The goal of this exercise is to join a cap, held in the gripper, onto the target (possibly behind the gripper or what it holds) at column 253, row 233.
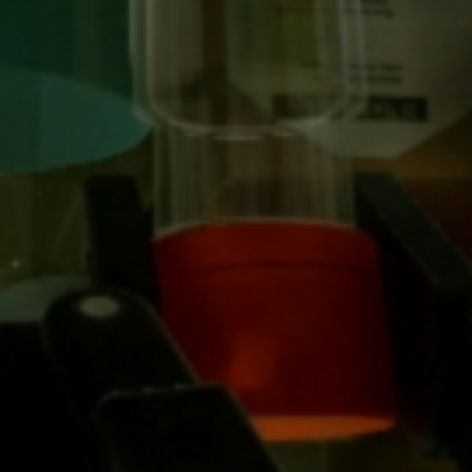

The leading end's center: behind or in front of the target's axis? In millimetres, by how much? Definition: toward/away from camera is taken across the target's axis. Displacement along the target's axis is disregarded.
Can't tell exactly from this view: somewhere between 5.0 mm in front and 8.0 mm behind. I'd look again from closer, or from another side.
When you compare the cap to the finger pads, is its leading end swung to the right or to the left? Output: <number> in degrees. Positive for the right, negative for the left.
0
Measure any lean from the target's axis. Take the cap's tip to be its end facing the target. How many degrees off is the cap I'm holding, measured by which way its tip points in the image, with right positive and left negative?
-3°
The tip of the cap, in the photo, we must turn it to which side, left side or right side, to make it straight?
right
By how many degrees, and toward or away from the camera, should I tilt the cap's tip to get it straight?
5 degrees, toward the camera.
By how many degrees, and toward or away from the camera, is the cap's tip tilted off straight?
5 degrees, away from the camera.
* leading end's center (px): (251, 251)
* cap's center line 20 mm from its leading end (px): (266, 409)
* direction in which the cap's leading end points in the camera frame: [-0.01, -0.92, 0.40]
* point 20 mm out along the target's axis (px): (261, 390)
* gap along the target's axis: 2.4 mm
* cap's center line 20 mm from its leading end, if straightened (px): (258, 410)
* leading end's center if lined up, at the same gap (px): (254, 251)
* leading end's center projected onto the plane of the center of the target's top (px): (250, 233)
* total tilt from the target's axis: 6°
